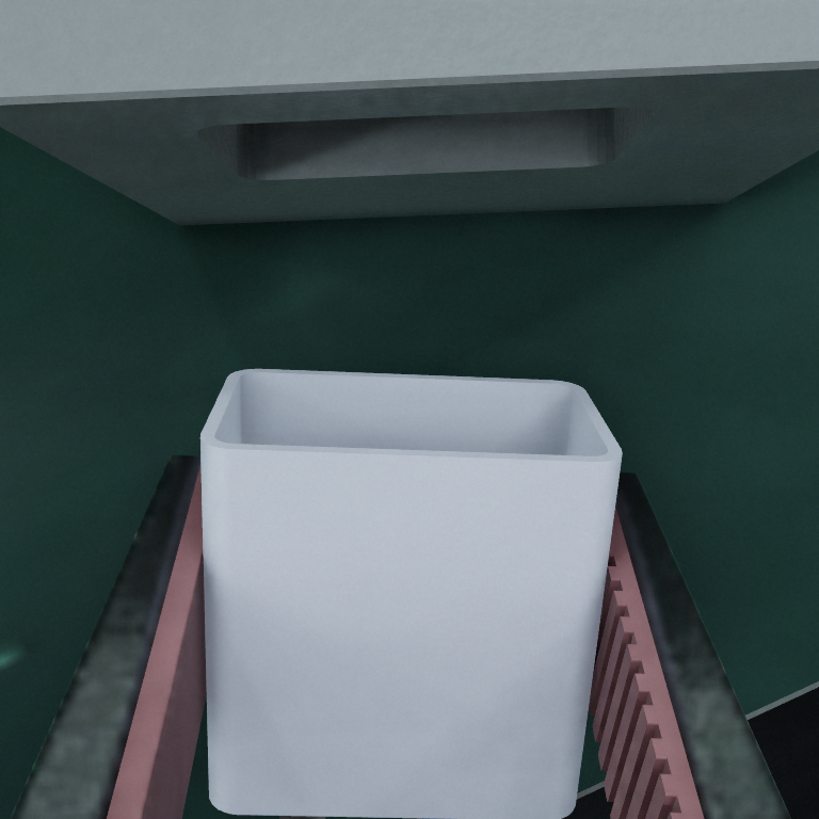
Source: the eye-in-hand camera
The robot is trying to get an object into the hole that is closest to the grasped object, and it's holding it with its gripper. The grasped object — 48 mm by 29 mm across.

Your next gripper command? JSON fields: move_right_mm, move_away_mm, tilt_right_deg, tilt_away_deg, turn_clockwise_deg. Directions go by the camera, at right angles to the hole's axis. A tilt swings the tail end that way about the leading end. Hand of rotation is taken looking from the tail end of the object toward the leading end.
{"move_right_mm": 3.0, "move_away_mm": 0.3, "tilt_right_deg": 5, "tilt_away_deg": -17, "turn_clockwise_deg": -3}
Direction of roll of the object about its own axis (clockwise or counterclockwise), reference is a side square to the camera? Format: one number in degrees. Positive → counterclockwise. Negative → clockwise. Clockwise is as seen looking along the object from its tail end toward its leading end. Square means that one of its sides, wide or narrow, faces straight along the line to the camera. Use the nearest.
-3
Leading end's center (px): (410, 410)
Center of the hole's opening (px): (424, 148)
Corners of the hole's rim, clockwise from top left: (187, 126), (662, 105), (609, 165), (244, 181)
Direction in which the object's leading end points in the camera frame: [0.05, -0.94, -0.34]
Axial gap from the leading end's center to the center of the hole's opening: 32.1 mm
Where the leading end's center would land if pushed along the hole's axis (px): (400, 148)
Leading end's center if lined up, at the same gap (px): (434, 409)
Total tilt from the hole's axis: 18°
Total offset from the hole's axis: 3.0 mm
